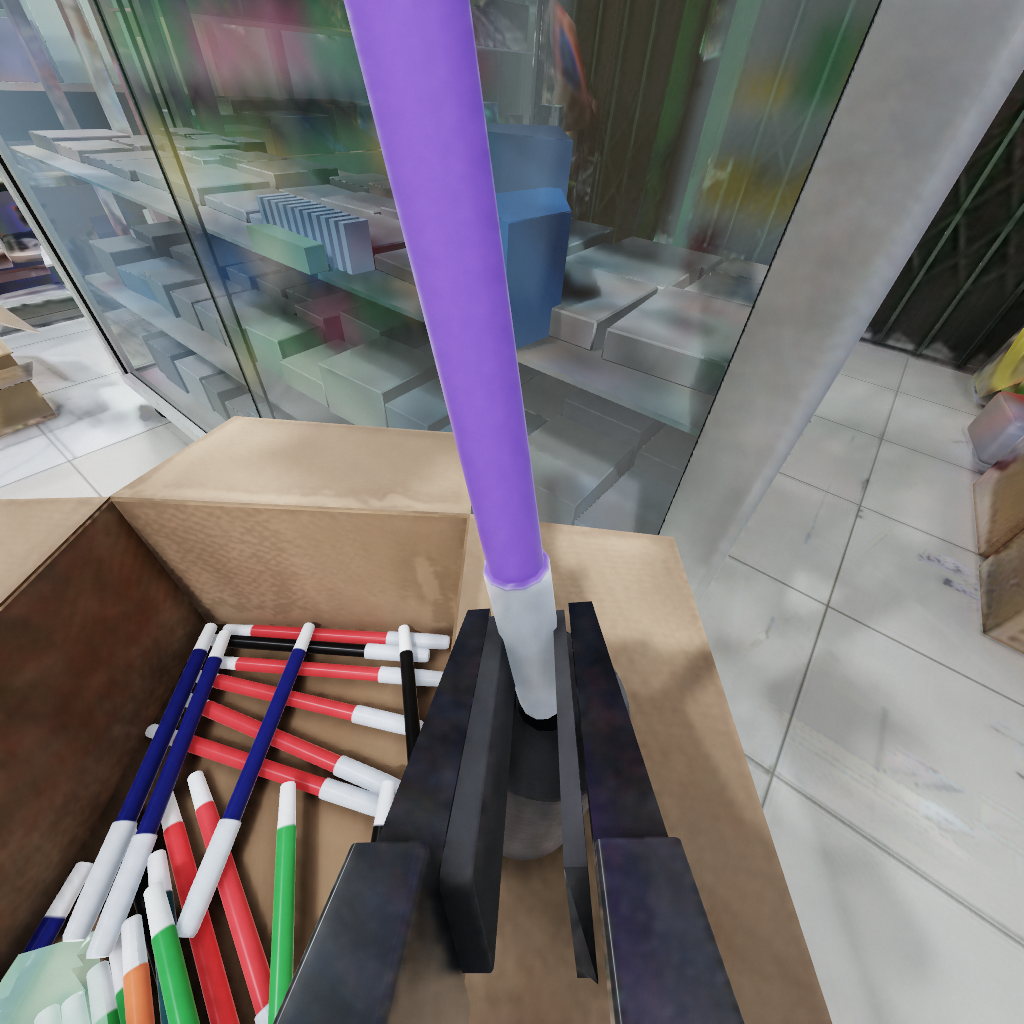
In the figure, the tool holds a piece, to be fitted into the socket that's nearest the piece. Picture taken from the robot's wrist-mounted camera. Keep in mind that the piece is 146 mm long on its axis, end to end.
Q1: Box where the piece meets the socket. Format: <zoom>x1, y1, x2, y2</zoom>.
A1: <zoom>470, 590, 670, 790</zoom>
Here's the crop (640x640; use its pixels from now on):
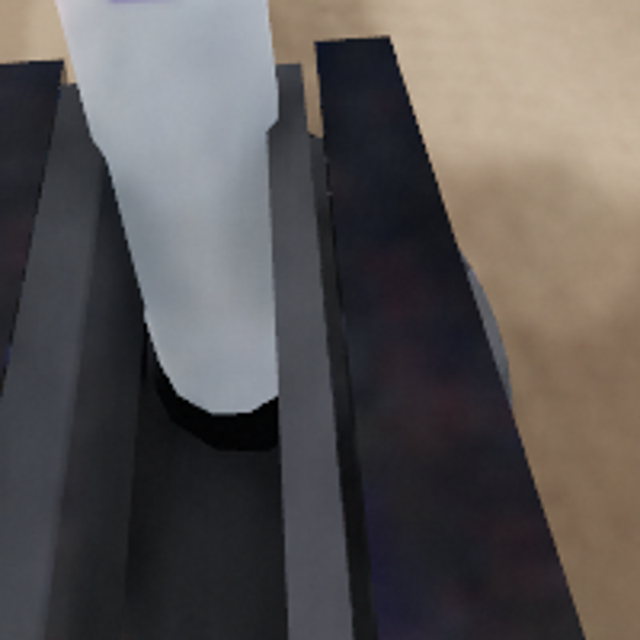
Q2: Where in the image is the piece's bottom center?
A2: (232, 357)
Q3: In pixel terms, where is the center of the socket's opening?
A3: (238, 355)
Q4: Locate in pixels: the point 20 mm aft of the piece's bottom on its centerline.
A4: (196, 173)
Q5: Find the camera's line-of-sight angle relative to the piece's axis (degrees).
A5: 27.4
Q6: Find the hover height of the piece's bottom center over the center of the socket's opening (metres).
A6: 0.001
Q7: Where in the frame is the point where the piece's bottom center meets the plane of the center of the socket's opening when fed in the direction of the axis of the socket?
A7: (230, 364)
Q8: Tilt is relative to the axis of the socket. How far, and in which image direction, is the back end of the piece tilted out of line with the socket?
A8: 11.8° to the left
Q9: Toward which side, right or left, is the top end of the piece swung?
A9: left
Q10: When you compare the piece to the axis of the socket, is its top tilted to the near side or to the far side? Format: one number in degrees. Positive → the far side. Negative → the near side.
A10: +1.4
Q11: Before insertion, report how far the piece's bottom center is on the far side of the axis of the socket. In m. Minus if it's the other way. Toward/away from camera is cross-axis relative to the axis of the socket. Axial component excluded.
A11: -0.001
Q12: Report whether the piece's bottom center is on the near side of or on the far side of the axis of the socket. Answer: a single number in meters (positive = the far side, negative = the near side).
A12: -0.001
